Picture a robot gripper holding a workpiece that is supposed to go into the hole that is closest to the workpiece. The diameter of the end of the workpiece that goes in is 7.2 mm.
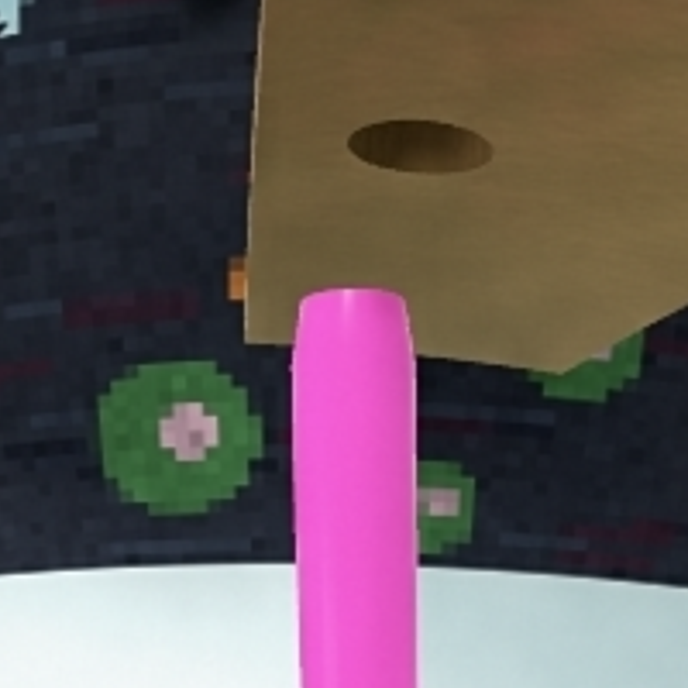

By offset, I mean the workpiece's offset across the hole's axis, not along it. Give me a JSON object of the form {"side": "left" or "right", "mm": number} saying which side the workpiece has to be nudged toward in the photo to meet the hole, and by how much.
{"side": "right", "mm": 3.1}

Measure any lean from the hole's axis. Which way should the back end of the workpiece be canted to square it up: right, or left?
It should be canted left.

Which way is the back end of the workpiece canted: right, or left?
It's canted right.
